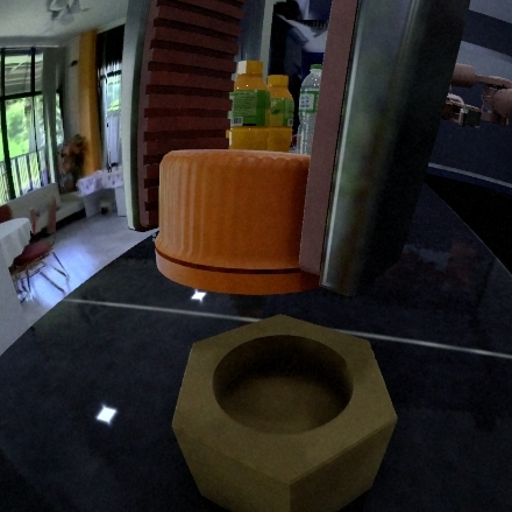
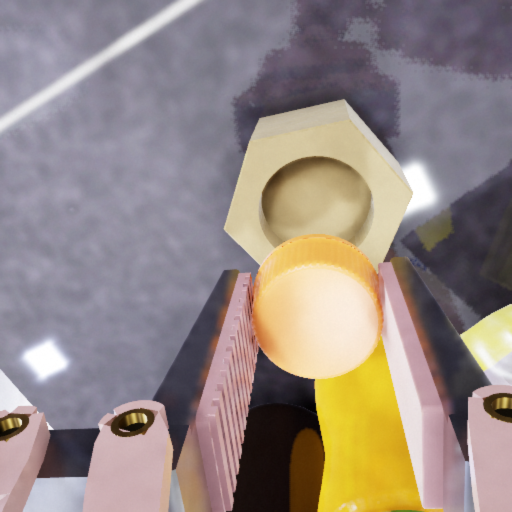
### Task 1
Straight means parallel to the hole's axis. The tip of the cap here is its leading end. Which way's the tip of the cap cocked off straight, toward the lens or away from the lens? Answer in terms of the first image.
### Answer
Toward
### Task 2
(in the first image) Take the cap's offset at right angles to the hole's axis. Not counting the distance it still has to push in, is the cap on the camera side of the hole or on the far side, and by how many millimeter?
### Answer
On the camera side, 6.8 mm.
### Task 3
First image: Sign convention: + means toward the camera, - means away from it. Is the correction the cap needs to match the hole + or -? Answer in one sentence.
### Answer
The correction is -.
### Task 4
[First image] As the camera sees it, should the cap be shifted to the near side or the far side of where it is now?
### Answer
the far side
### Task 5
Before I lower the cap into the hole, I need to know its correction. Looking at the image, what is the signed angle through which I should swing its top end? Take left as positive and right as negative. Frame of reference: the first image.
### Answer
3.8°
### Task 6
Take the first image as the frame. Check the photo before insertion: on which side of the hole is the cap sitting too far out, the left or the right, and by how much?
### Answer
The left, 6.0 mm
